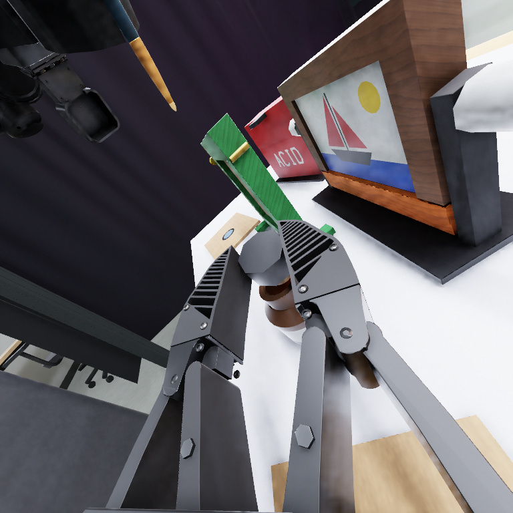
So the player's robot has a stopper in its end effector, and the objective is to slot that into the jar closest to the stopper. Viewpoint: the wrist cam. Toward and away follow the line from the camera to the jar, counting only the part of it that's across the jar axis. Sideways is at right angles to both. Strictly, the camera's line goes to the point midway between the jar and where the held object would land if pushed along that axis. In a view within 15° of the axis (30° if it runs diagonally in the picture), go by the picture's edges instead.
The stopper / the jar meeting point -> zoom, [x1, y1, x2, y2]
[230, 230, 330, 330]
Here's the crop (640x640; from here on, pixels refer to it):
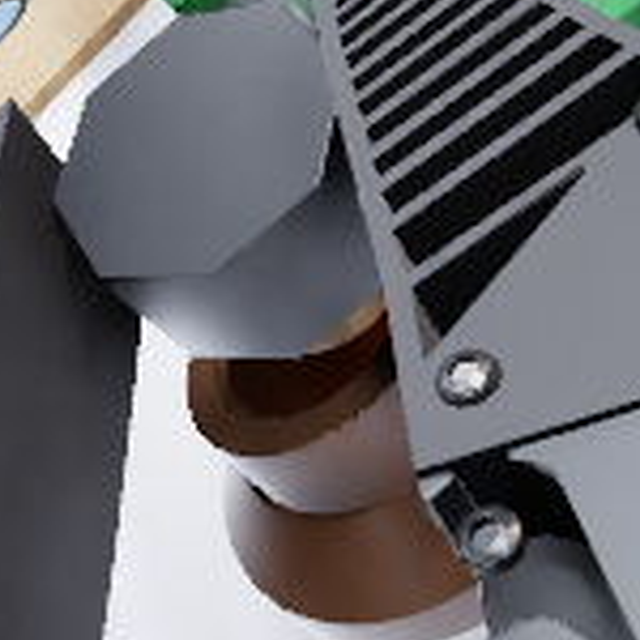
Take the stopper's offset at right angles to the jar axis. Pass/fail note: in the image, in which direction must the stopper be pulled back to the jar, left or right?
Left
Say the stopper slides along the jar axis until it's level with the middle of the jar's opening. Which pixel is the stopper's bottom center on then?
(341, 294)
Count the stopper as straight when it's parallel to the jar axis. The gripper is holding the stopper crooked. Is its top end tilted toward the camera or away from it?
toward
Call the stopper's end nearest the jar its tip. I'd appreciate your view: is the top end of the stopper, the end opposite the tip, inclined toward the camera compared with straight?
Yes
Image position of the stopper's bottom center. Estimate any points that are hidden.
(321, 273)
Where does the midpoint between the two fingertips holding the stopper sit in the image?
(216, 118)
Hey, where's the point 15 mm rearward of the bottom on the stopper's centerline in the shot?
(259, 207)
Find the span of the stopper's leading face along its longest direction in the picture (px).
183
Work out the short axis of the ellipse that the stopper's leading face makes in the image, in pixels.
145
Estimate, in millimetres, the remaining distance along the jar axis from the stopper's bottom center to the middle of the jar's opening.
4.1 mm
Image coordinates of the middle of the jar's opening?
(304, 323)
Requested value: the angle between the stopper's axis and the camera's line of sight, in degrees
38
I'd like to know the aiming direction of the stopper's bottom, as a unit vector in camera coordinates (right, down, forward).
[0.50, 0.50, 0.70]
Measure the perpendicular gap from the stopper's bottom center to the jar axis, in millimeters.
5.3
